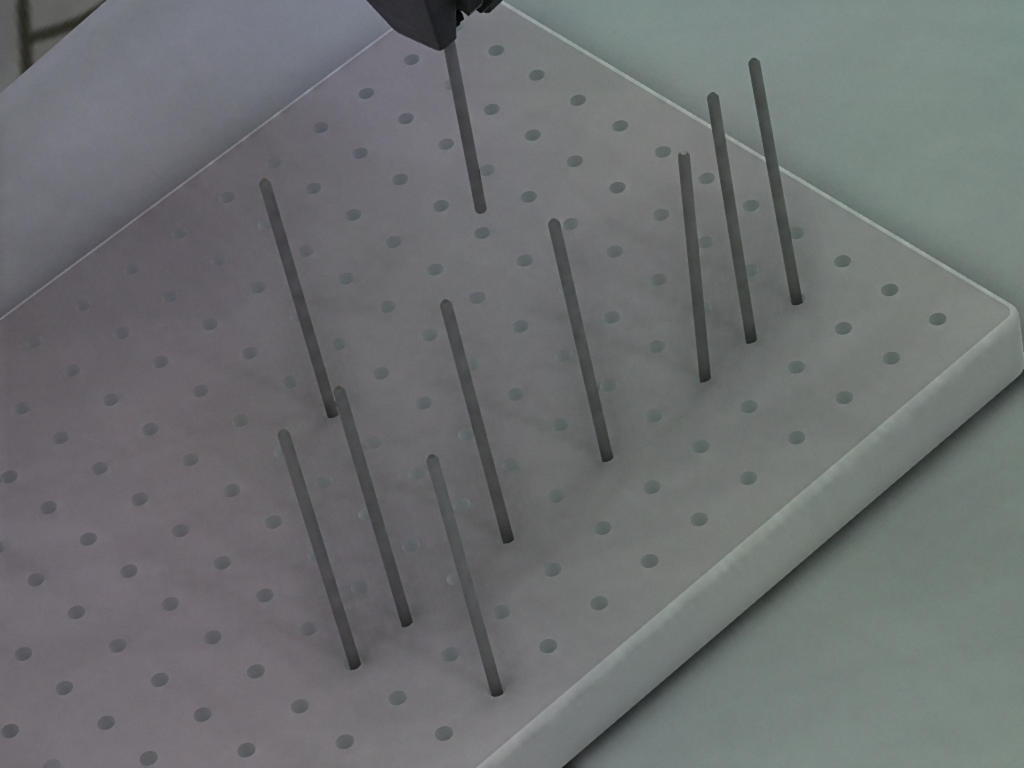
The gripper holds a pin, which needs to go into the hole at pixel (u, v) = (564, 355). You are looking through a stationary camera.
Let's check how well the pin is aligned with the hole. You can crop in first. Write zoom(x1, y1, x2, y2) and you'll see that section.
zoom(200, 10, 760, 570)
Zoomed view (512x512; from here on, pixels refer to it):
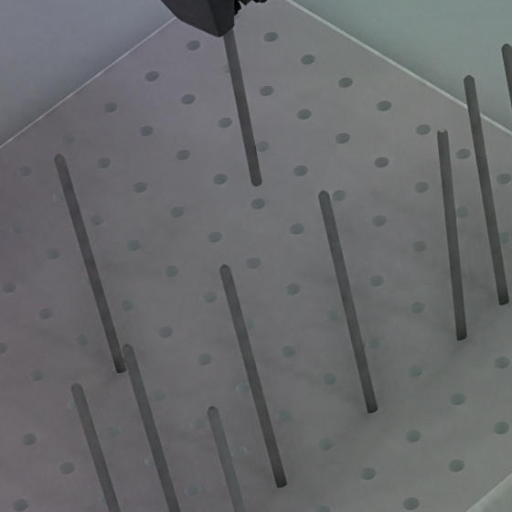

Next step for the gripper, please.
Swing the pin's top 14° away from the viewer, pivoting on its lower end. Shift the pin 6.8 mm to the right and 1.0 mm away from the viewer. Then push it straight in.
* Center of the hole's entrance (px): [332, 315]
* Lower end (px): [257, 183]
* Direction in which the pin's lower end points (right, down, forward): [0.10, 0.51, 0.86]
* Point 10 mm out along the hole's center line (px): [322, 272]
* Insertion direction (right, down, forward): [0.17, 0.69, 0.70]

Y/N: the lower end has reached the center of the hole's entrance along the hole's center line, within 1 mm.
No
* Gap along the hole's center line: 32.7 mm
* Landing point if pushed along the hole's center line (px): [292, 330]
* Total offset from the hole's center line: 6.9 mm
